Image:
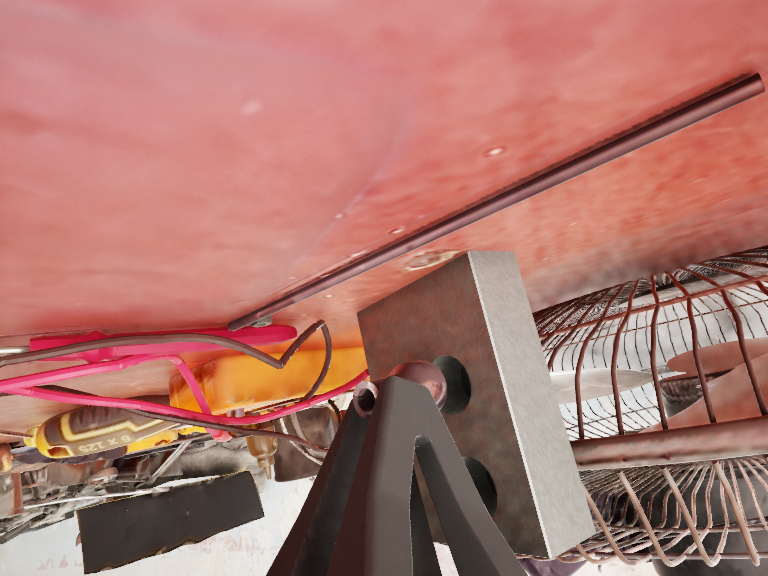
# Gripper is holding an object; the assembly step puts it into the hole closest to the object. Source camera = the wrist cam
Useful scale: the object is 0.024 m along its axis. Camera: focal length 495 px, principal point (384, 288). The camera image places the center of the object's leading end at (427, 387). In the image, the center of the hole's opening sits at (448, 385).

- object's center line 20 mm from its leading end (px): (379, 397)
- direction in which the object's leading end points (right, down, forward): [0.69, 0.01, 0.72]
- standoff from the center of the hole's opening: 9.5 mm
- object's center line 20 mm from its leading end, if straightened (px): (370, 398)
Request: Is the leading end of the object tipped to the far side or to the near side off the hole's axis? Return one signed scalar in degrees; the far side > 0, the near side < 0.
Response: +11
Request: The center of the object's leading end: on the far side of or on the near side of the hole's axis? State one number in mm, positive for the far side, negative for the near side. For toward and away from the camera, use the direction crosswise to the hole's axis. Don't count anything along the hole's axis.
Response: -1.8
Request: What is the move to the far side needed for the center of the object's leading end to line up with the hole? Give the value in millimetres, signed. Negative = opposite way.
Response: +1.8
